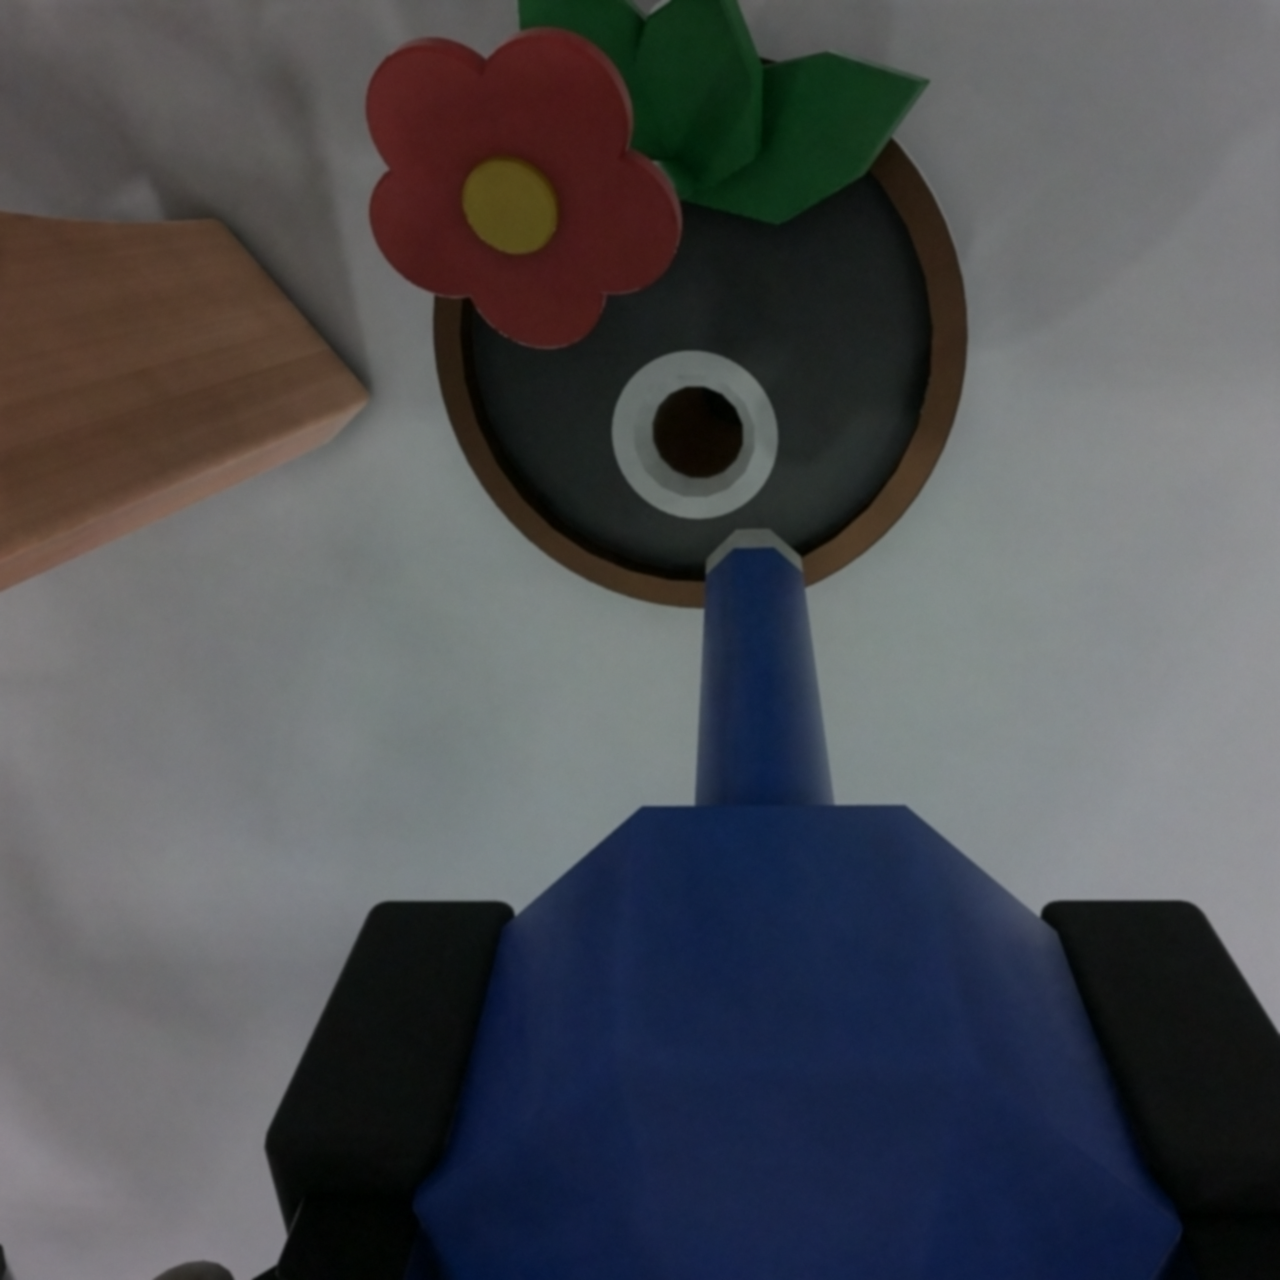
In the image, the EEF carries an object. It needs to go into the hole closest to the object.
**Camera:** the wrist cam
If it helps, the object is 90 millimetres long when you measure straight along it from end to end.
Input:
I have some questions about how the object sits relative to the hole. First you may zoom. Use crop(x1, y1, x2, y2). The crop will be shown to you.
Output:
crop(450, 310, 960, 820)
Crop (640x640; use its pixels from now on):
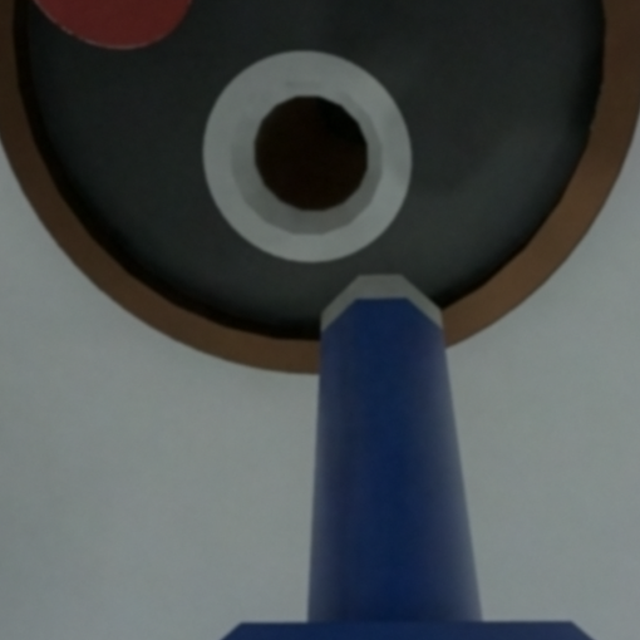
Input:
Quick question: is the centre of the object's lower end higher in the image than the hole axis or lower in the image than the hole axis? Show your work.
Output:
Leading end at (380, 319), hole at (305, 159)
Gap along the axis ≈ 25.3 mm
Pushed straight in, it lands at (419, 240)
Its miss has a component of 73.3 px down in the image
Scale that way ≈ 9.44 px/mm
Offset = 73.3 / 9.44 = 7.8 mm
So: Lower
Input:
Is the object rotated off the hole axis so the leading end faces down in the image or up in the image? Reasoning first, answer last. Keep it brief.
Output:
Leading end at (380, 319)
30 mm back along its center line: (388, 497)
If it were straight, that would be at (310, 461)
The difference has a component of 30.8 px down in the image
At about 13.11 px/mm, that's 30.8 / 13.11 = 2.3 mm
Its rear end leans asin(2.3 / 30) = 4° that way, so its leading end points up in the image
So: Up
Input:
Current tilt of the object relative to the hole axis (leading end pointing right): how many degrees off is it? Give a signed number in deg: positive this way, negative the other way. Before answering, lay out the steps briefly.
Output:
Leading end at (380, 319)
30 mm back along its center line: (388, 497)
If it were straight, that would be at (310, 461)
The difference has a component of 77.9 px right
At about 14.47 px/mm, that's 77.9 / 14.47 = 5.4 mm
Its rear end leans asin(5.4 / 30) = 10° that way, so its leading end points left
So: -10
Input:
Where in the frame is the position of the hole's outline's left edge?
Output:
(235, 155)
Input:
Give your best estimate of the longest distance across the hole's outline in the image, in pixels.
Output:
146 px
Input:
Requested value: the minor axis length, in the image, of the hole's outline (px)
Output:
139 px
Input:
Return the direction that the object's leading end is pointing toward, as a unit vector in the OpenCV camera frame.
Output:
[0.07, -0.47, 0.88]
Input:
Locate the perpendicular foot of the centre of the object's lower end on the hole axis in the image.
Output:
(245, 223)
